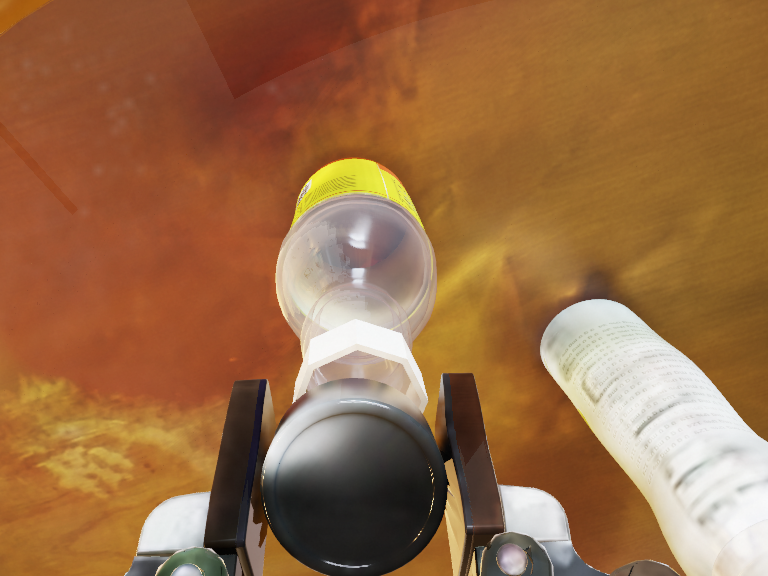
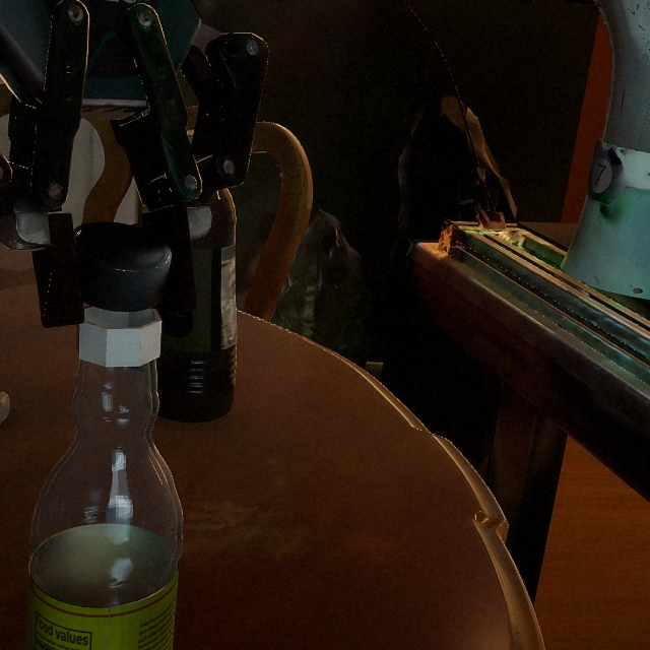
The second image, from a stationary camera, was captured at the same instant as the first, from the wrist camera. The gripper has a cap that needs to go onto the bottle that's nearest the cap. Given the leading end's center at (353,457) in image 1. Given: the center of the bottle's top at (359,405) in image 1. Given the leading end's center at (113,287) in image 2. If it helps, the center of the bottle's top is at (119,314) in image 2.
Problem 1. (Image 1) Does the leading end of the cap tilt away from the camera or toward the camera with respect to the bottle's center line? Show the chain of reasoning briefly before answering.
If it were straight, the cap would be seen about 34° from end-on
It's seen about 21° from end-on
Its tail end leans 34 - 21 = 13° toward the camera, so its leading end points away from the camera
Answer: away
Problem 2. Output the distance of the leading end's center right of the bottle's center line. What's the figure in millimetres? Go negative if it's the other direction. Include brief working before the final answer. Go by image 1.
Leading end at (353,457), bottle at (359,405)
Gap along the axis ≈ 7.6 mm
Pushed straight on, it lands at (353,437)
Its miss has a component of 7.5 px left
Scale that way ≈ 4.51 px/mm
Offset = 7.5 / 4.51 = 1.7 mm
Answer: -1.7
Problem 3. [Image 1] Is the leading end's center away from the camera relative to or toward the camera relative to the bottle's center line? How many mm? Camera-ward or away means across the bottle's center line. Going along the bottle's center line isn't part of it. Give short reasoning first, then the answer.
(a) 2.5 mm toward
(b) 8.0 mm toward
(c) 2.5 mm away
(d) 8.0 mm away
Image 1: leading end at (353,457), bottle at (359,405)
Image 2: leading end at (113,287), bottle at (119,314)
Let g be the gap along the axis, d the offset away from image 1's camera, and s the offset to the right in image 1
s ≈ -1.7 mm
In image 1 it looks 10.7 mm out along the axis: 0.5 g + 0.87 d + 0.01 s = 10.7
In image 2 it looks 9.7 mm out along the axis: 0.94 g + 0.29 d - 0.16 s = 9.7
Solving: g = 7.6 mm, d = 8.0 mm
Answer: d
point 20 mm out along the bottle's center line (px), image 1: (362,458)
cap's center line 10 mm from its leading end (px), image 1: (354,475)
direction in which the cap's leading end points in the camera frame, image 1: [-0.06, -0.11, 0.99]
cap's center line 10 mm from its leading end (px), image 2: (118,262)
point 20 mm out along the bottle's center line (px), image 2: (121,259)
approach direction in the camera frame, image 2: [-0.11, 0.94, 0.32]
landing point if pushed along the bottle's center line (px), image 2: (113,307)
